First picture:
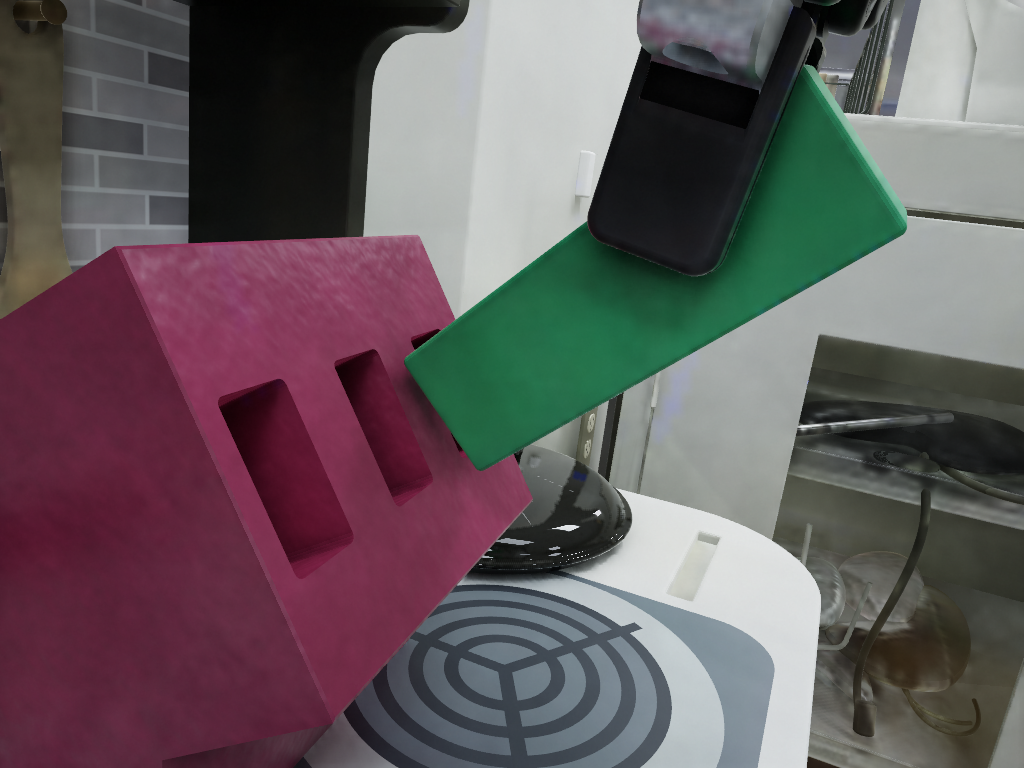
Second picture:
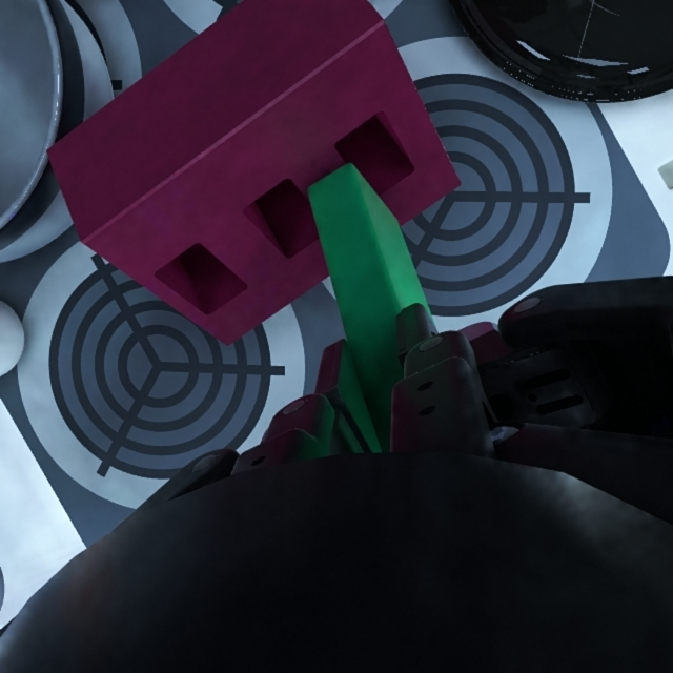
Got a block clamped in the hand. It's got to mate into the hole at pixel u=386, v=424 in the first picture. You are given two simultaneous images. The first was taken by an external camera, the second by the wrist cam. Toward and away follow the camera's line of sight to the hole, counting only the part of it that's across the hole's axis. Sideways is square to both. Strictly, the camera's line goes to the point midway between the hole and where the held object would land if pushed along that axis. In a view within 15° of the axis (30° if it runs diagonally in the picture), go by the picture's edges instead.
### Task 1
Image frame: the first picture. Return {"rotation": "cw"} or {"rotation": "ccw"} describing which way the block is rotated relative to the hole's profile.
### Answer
{"rotation": "ccw"}
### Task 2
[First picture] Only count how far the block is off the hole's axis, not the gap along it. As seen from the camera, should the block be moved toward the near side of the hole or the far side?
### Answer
near
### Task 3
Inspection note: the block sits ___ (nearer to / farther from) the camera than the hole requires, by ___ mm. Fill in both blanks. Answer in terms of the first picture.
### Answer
Farther from, 18 mm
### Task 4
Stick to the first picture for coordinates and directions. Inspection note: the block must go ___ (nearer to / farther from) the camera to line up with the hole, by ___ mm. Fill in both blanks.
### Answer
Nearer to, 18 mm
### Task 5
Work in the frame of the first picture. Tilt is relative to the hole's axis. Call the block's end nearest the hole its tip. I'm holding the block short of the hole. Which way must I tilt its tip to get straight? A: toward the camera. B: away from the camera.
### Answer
A
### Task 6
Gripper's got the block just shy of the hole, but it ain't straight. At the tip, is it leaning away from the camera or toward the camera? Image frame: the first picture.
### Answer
Away
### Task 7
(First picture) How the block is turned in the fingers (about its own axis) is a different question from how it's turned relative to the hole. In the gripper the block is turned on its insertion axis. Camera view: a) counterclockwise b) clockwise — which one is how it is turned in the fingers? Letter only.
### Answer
a
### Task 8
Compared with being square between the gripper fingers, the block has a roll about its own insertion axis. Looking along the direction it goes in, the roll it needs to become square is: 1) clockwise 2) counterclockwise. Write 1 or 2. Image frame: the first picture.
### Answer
1
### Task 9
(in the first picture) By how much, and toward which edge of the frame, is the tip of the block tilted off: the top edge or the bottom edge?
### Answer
9° toward the bottom edge
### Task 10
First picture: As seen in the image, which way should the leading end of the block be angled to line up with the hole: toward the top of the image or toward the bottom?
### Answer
top
